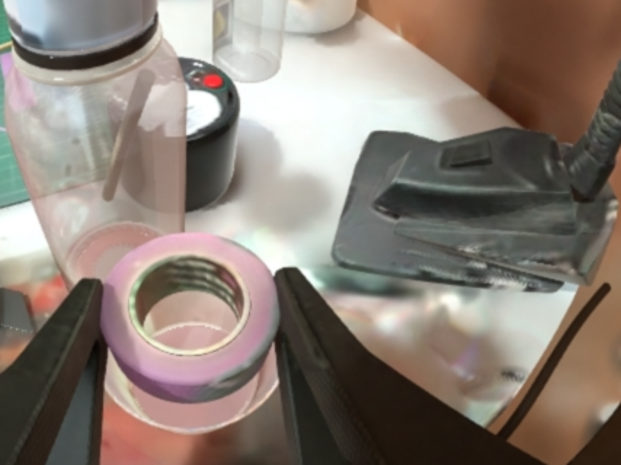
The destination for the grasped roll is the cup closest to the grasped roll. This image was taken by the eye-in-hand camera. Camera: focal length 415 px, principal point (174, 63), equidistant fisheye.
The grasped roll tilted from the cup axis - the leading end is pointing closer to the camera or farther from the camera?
Closer

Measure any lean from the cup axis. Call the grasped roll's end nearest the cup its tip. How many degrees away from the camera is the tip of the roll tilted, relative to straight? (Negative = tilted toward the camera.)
-4.9°
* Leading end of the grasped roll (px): (190, 330)
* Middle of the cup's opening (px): (190, 337)
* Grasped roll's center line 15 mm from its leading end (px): (189, 305)
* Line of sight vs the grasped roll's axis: 24.0 degrees
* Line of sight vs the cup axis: 18.1 degrees
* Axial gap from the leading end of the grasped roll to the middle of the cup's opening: 6 mm
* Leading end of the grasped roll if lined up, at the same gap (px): (190, 331)
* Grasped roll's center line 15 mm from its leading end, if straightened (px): (190, 310)
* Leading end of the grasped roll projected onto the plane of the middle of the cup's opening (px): (191, 336)
